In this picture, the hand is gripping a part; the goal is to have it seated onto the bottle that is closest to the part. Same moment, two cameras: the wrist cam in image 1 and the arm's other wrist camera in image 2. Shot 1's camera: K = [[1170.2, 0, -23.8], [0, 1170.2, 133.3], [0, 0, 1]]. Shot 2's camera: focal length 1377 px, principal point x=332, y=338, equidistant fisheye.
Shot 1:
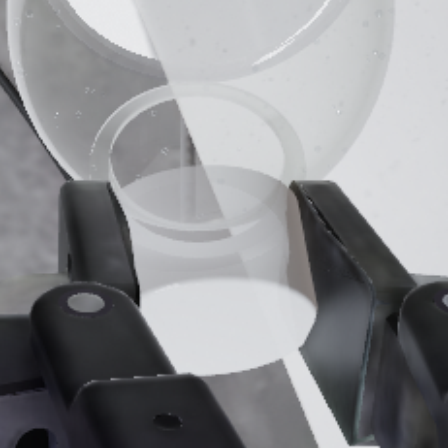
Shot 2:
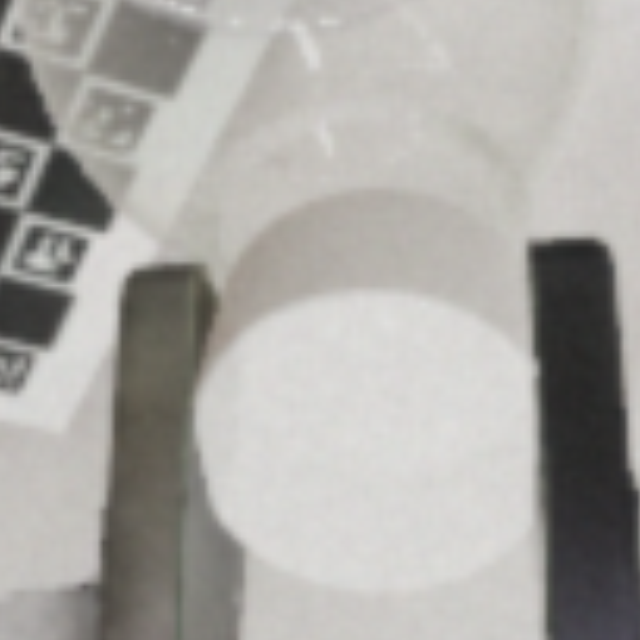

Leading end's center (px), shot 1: x=196, y=222
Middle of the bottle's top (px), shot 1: x=196, y=178
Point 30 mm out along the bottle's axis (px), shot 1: x=196, y=314
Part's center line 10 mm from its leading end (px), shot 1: x=203, y=282
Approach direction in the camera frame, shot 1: [0.15, -0.57, 0.81]
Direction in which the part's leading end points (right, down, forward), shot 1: [0.00, -0.81, 0.59]
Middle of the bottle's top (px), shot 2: x=363, y=248
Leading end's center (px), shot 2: x=381, y=339
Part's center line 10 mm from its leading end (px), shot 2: x=377, y=401
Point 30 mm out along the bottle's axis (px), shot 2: x=412, y=510
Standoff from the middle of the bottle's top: 11 mm
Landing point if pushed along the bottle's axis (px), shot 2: x=364, y=251
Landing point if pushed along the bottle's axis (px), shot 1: x=195, y=176

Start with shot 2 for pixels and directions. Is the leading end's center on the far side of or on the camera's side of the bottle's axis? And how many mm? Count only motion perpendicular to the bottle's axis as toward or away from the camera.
0 mm

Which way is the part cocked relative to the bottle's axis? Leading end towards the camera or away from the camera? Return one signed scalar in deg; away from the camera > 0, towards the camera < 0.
19

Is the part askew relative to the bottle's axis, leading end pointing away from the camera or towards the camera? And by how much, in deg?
19° away

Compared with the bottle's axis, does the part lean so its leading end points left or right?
Right

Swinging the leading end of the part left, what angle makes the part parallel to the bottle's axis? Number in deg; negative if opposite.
8
